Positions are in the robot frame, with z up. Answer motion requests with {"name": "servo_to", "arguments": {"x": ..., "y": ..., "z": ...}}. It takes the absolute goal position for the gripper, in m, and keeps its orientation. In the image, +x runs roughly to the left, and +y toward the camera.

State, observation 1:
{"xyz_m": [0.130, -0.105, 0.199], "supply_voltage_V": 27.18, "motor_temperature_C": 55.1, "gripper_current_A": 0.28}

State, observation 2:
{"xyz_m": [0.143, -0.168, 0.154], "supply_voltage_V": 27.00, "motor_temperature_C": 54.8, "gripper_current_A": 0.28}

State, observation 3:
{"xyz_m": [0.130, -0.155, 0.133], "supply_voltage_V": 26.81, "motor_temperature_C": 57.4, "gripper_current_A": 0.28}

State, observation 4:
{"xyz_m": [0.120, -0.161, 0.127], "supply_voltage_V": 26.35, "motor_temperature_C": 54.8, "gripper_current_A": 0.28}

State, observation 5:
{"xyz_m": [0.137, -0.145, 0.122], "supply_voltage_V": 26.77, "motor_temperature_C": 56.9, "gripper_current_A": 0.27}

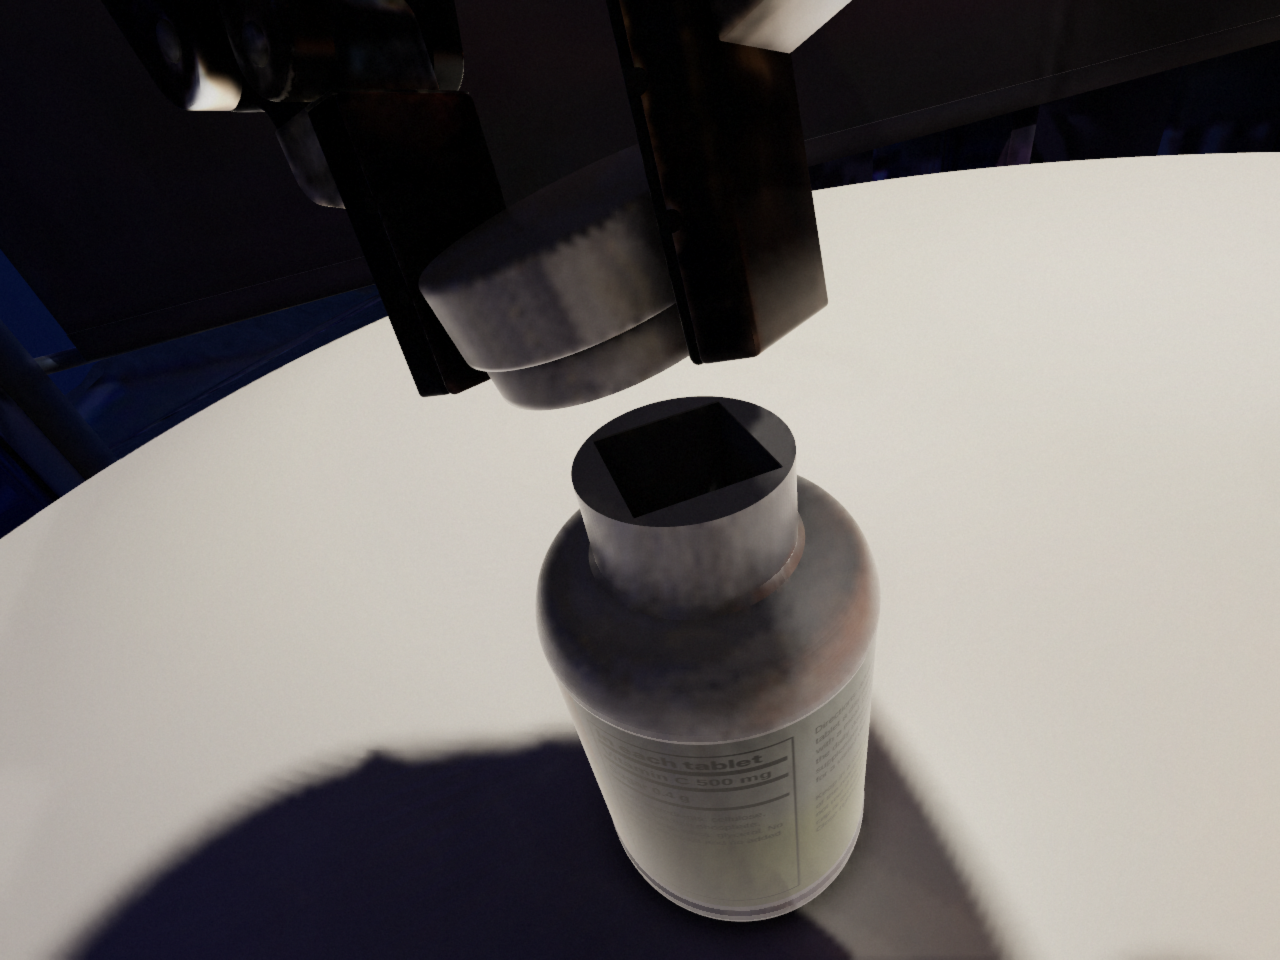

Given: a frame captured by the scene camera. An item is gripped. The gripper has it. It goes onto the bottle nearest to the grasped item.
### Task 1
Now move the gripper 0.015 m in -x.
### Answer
{"name": "servo_to", "arguments": {"x": 0.122, "y": -0.145, "z": 0.122}}

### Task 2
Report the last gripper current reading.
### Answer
0.27 A

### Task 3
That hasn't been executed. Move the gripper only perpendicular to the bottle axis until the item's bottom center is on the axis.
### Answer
{"name": "servo_to", "arguments": {"x": 0.131, "y": -0.141, "z": 0.122}}

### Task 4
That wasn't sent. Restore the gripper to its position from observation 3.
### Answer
{"name": "servo_to", "arguments": {"x": 0.130, "y": -0.155, "z": 0.133}}
